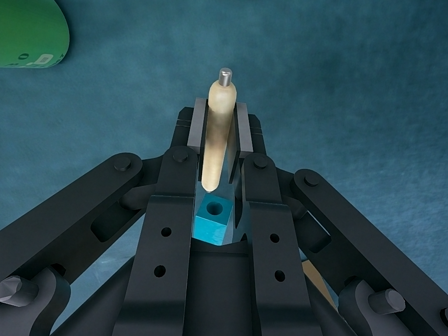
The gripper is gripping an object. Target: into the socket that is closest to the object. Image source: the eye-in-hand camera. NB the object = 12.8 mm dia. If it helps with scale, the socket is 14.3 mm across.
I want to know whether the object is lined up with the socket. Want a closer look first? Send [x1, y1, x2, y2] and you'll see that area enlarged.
[150, 130, 270, 250]
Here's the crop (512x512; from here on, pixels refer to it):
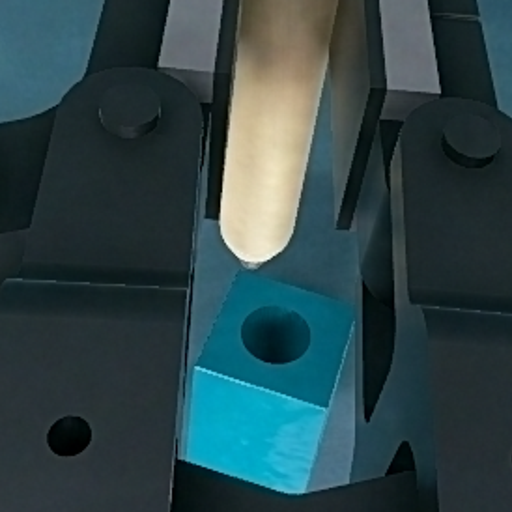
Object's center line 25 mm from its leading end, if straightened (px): (265,164)
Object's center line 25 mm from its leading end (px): (262,182)
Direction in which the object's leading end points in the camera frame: [-0.13, 0.60, 0.79]
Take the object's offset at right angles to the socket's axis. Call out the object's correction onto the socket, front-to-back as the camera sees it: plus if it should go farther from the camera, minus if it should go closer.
+2.9 mm
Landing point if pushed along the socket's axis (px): (240,340)
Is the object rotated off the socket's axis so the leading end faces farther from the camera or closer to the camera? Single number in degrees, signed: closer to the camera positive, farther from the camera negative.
-9
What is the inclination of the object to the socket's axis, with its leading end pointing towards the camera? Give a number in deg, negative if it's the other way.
-9
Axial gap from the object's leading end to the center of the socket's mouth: 24.5 mm
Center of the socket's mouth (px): (276,334)
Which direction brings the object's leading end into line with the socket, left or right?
Right
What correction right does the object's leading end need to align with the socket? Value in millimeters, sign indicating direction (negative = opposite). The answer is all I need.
6.9
